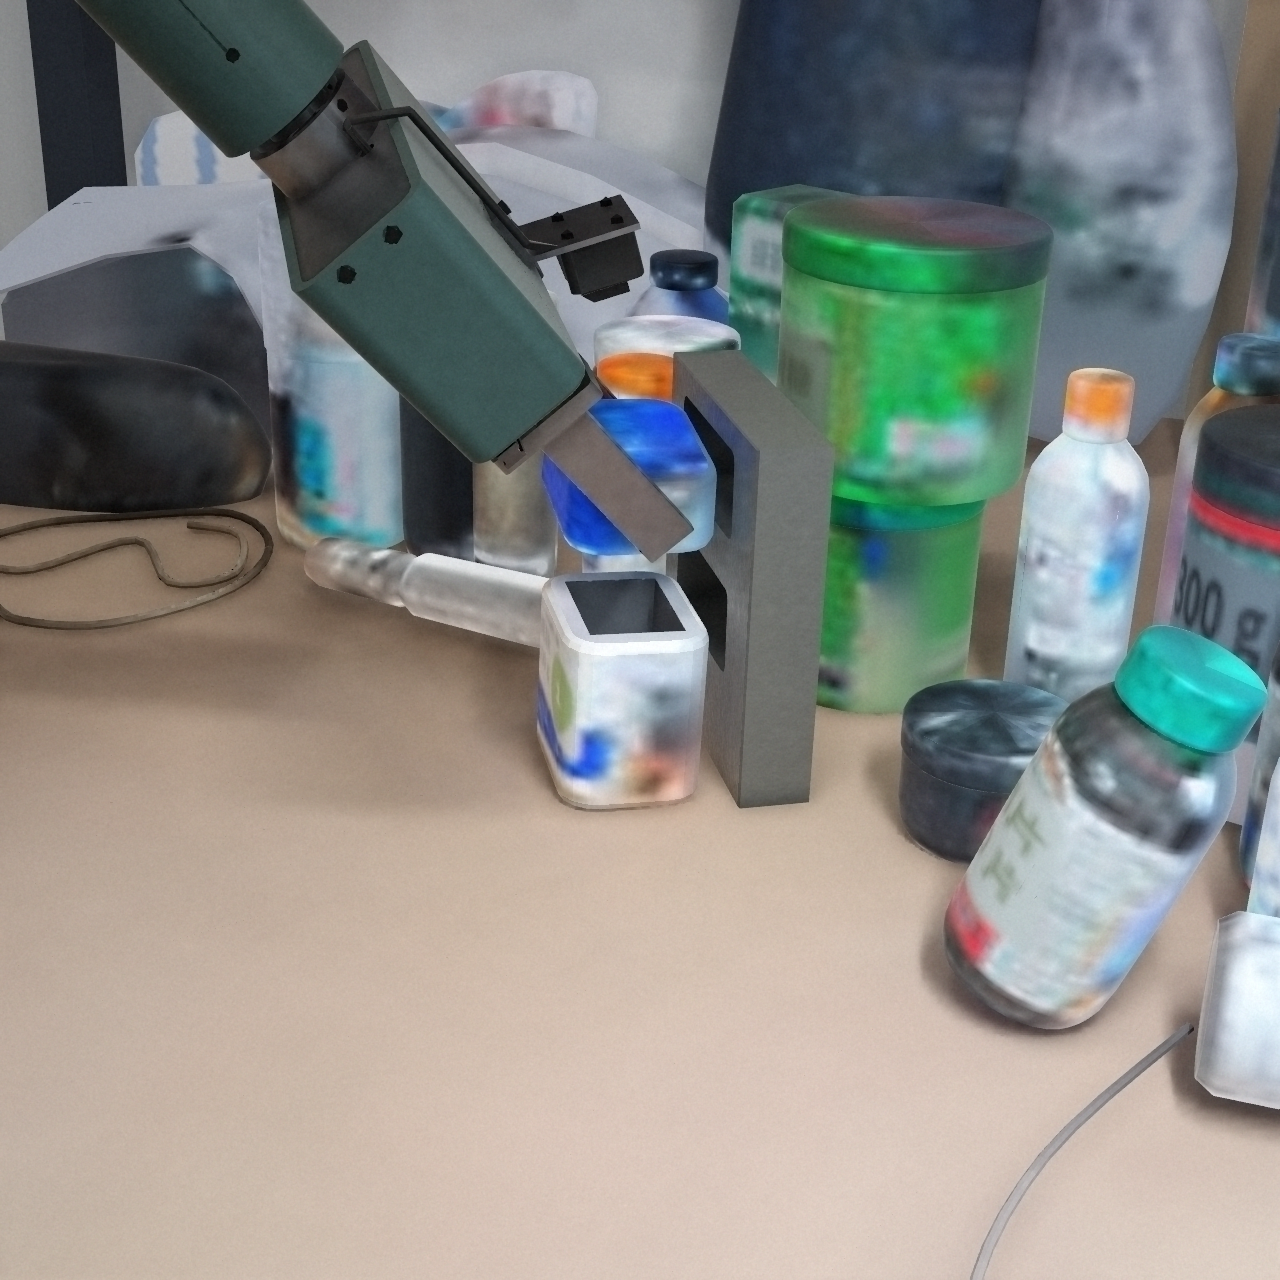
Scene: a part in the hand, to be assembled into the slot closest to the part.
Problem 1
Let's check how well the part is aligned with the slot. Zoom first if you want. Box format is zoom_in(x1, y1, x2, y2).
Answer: zoom_in(550, 330, 850, 630)
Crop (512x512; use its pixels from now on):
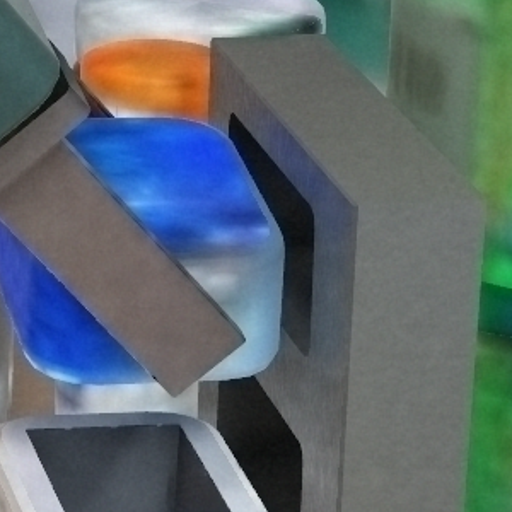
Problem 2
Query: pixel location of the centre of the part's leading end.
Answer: (255, 240)
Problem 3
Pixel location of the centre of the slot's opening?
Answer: (267, 230)
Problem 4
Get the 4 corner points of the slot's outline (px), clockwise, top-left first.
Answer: (228, 107), (316, 213), (309, 364), (223, 246)
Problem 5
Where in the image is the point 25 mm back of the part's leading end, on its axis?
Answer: (132, 249)
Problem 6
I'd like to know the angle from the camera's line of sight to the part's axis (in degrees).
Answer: 76
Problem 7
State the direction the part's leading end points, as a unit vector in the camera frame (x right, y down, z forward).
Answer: [0.97, -0.08, 0.21]
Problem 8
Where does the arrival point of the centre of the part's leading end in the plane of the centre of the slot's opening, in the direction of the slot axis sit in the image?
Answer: (271, 240)
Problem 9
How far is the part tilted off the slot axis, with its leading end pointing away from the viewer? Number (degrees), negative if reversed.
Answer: 0
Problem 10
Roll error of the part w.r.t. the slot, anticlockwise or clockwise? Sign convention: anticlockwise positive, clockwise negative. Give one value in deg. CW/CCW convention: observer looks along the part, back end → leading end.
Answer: -8
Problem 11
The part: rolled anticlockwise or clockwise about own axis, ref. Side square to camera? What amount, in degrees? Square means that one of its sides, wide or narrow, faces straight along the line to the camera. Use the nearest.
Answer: 28° clockwise
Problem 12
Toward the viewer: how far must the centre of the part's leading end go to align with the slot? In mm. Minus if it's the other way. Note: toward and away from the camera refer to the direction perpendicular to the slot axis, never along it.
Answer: -3
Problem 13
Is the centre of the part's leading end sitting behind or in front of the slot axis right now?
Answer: in front
